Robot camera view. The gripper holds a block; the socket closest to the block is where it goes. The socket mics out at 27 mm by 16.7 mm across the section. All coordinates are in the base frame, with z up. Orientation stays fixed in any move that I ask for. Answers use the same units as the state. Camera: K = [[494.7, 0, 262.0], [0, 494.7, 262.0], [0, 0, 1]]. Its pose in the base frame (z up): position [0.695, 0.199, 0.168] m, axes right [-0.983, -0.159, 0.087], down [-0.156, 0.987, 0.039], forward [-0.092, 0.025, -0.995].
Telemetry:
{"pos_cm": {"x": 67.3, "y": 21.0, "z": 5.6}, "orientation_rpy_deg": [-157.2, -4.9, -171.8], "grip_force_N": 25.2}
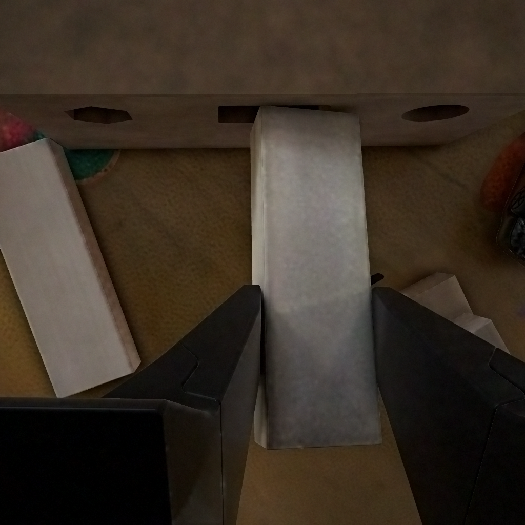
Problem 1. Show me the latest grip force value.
25.2 N
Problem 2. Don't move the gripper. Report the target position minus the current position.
{"x": 0.0, "y": 0.0, "z": 0.0}
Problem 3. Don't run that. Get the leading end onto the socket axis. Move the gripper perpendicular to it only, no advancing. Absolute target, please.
{"x": 68.0, "y": 21.1, "z": 5.4}
